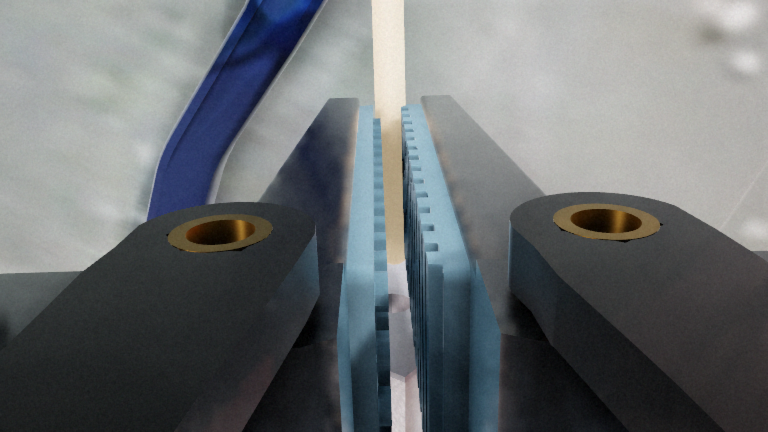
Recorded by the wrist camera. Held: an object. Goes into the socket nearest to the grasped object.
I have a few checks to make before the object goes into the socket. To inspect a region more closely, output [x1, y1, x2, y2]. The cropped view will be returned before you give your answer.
[240, 20, 570, 350]
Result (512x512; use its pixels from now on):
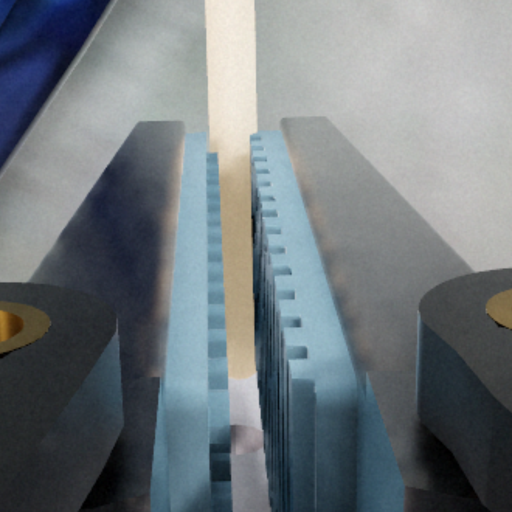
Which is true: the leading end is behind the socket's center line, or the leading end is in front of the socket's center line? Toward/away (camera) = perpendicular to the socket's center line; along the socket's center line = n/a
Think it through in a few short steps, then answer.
Leading end at [239, 374], socket at [235, 439]
Gap along the axis ≈ 8.8 mm
Pushed straight in, it lands at [240, 451]
Its miss has a component of 12.4 px toward the viewer
Scale that way ≈ 4.52 px/mm
Offset = 12.4 / 4.52 = 2.7 mm
So: in front
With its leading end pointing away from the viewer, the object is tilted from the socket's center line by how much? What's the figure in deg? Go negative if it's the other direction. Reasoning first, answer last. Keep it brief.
Leading end at [239, 374]
30 mm back along its center line: [231, 74]
If it were straight, that would be at [236, 76]
The difference has a component of 3.6 px away from the viewer
At about 1.86 px/mm, that's 3.6 / 1.86 = 1.9 mm
Its back end leans asin(1.9 / 30) = 4° that way, so its leading end points toward the viewer
So: -4
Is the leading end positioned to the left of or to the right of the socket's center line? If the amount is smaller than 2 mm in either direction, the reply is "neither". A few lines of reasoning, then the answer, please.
Leading end at [239, 374], socket at [235, 439]
Gap along the axis ≈ 8.8 mm
Pushed straight in, it lands at [240, 451]
Its miss has a component of 4.0 px to the right
Scale that way ≈ 9.51 px/mm
Offset = 4.0 / 9.51 = 0.4 mm
So: neither
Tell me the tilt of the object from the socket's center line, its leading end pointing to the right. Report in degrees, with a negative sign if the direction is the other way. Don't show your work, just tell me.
1
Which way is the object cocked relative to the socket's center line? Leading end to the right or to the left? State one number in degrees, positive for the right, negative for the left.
1
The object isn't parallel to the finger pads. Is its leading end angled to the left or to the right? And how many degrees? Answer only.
0°
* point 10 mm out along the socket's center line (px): [235, 352]
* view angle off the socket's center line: 62°
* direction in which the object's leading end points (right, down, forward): [0.03, 0.95, 0.30]
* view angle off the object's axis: 69°
